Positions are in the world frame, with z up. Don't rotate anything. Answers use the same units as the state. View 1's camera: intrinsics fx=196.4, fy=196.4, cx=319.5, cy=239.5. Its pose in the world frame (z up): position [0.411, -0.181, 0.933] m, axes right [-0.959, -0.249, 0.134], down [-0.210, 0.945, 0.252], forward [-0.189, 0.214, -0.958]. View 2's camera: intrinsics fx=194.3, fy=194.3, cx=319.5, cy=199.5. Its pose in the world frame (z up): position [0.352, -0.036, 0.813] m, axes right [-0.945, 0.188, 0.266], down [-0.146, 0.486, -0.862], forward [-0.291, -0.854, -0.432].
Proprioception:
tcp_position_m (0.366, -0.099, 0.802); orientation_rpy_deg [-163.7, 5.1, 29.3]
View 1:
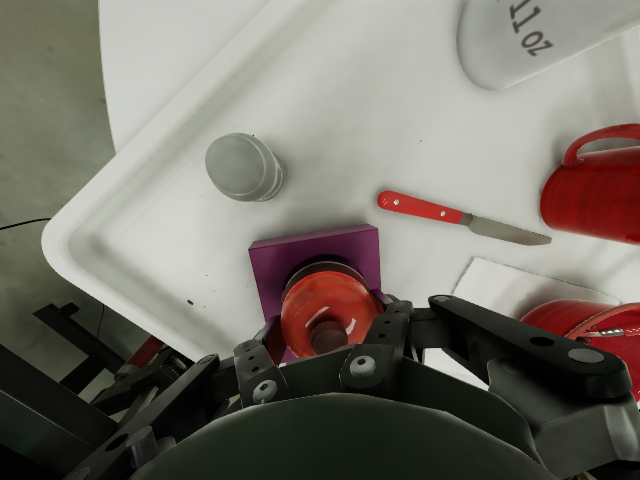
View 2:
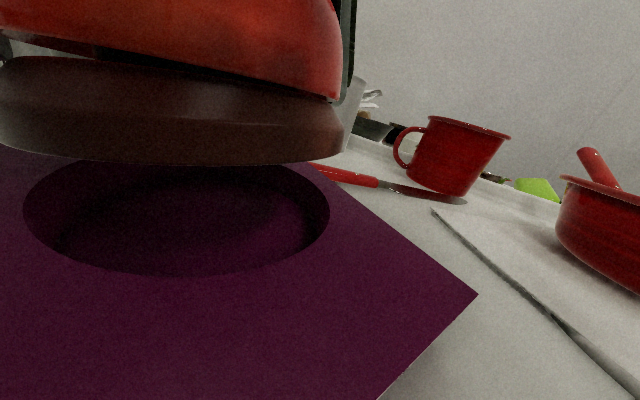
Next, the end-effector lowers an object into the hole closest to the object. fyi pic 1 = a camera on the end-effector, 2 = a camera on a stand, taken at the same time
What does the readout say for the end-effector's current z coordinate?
0.802 m
